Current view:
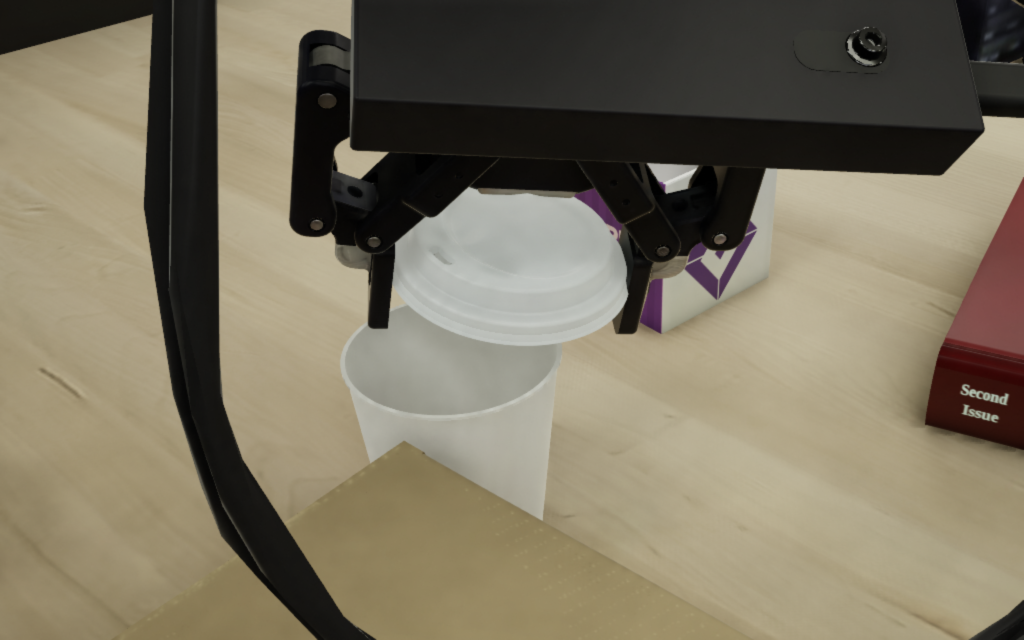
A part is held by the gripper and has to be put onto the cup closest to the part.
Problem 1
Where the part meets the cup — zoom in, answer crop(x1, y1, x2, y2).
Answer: crop(210, 10, 790, 590)
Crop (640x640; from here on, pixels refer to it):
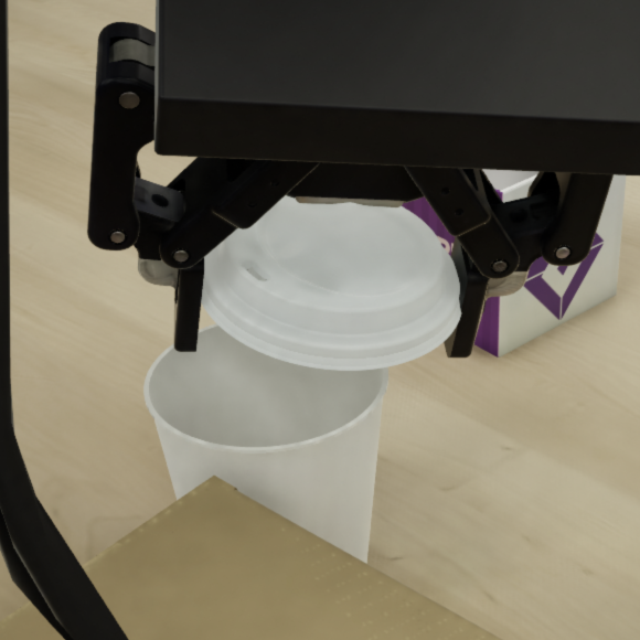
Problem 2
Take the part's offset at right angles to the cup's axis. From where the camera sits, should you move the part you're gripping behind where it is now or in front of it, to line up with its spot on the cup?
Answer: In front
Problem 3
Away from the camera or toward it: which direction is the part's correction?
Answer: Toward the camera.
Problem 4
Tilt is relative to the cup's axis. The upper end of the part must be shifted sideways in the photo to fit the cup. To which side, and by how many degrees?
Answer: Left, 8.6°
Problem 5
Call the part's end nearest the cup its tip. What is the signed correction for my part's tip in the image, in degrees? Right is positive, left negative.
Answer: 8.6°
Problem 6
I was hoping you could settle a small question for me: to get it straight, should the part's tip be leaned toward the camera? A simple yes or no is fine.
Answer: Yes
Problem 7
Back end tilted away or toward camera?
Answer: toward
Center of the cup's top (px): x=266, y=376
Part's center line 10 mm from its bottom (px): x=333, y=258
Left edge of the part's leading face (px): x=195, y=277
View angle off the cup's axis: 56.5°
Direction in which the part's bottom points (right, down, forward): [-0.11, 0.78, 0.61]
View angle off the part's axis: 54.7°
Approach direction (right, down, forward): [0.04, 0.85, 0.53]
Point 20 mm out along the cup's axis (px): x=261, y=322
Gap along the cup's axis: 24.4 mm
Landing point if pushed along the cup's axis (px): x=333, y=351
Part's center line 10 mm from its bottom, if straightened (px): x=328, y=256
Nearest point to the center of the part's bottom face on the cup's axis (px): x=260, y=309
